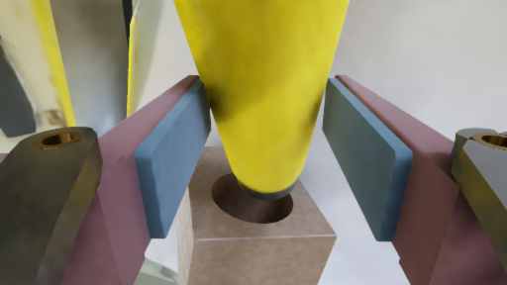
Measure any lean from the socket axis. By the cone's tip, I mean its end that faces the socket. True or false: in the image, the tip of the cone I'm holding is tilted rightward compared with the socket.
True
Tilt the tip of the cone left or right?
Left
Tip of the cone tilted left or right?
Right
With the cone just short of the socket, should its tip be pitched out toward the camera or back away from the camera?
Out toward the camera
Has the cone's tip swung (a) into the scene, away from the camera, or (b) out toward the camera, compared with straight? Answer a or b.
a
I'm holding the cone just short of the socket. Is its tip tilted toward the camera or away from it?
Away from the camera.
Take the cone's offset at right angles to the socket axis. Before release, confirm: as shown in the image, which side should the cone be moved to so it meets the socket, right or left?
Left
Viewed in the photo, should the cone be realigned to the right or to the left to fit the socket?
Left
